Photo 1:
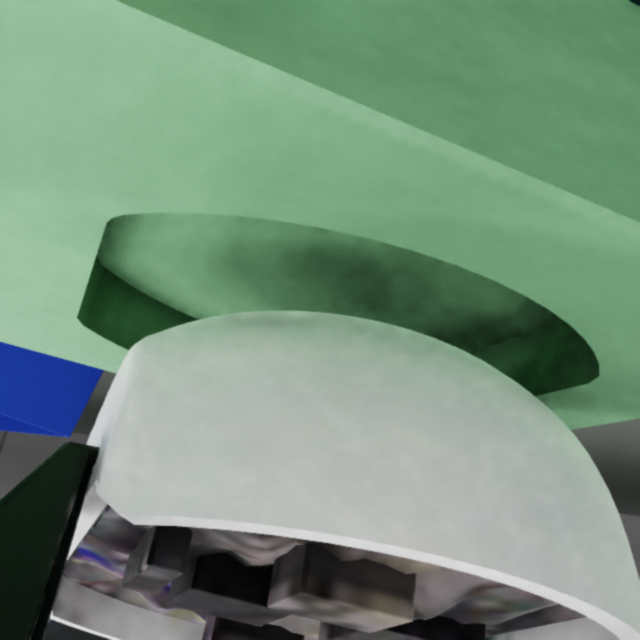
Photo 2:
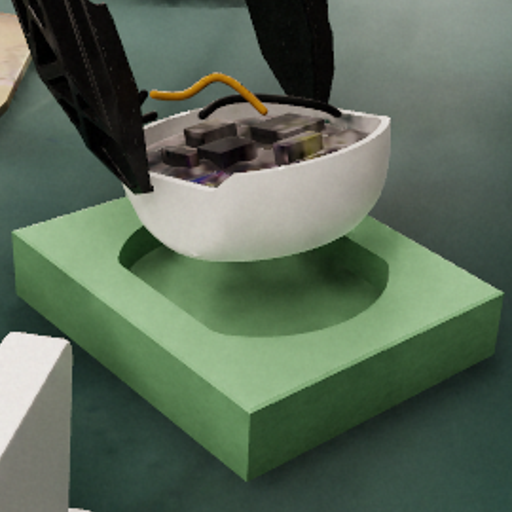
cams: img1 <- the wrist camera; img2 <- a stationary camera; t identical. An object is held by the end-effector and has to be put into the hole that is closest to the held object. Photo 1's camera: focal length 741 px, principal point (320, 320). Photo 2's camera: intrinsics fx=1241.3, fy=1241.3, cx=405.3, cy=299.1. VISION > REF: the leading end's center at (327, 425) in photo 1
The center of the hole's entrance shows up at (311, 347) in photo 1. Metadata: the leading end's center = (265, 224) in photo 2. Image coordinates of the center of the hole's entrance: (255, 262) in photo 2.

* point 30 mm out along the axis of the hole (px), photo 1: (269, 551)
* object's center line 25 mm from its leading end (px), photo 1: (302, 602)
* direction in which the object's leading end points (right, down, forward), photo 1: [0.14, -0.82, 0.55]
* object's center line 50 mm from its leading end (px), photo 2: (239, 60)
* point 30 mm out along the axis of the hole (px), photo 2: (259, 173)
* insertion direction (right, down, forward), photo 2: [-0.10, 0.85, 0.52]
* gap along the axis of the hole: 11 mm
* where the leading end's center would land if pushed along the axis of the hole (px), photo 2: (264, 256)
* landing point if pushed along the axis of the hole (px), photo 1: (341, 354)
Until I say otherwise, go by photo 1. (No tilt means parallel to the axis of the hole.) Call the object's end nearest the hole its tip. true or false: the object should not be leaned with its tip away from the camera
true
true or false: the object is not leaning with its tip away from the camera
false
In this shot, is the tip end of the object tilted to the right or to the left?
It's tilted to the left.
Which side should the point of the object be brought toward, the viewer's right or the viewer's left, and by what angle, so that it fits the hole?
The viewer's right, 2°
